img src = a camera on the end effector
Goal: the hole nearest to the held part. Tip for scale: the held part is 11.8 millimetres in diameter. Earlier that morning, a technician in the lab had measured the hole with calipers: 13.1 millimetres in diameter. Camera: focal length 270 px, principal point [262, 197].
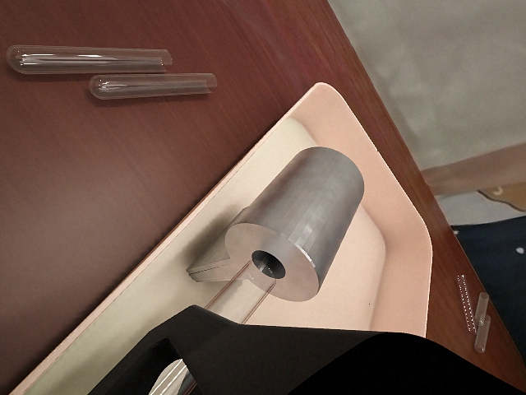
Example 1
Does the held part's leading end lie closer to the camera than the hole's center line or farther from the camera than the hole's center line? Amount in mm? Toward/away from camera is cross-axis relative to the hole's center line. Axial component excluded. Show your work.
Leading end at [261, 273], hole at [268, 264]
Gap along the axis ≈ 2.8 mm
Pushed straight in, it lands at [265, 267]
Its miss has a component of 3.5 px farther from the camera
Scale that way ≈ 1.51 px/mm
Offset = 3.5 / 1.51 = 2.3 mm
Answer: farther, 2.3 mm
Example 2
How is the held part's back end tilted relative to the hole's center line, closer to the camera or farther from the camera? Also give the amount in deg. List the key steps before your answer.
If it were straight, the held part would be seen about 62° from end-on
It's seen about 57° from end-on
Its back end leans 62 - 57 = 5° closer to the camera, so its leading end points farther from the camera
Answer: closer, 5°
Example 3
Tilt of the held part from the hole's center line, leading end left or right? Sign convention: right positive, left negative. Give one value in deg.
+6
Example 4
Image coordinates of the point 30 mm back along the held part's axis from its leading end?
[196, 348]
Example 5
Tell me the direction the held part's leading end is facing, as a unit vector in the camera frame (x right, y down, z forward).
[0.56, -0.45, 0.70]
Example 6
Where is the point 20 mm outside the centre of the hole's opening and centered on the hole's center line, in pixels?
[233, 315]
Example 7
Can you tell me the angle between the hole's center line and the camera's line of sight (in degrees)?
60°
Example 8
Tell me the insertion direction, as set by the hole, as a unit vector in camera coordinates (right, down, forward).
[0.50, -0.56, 0.65]
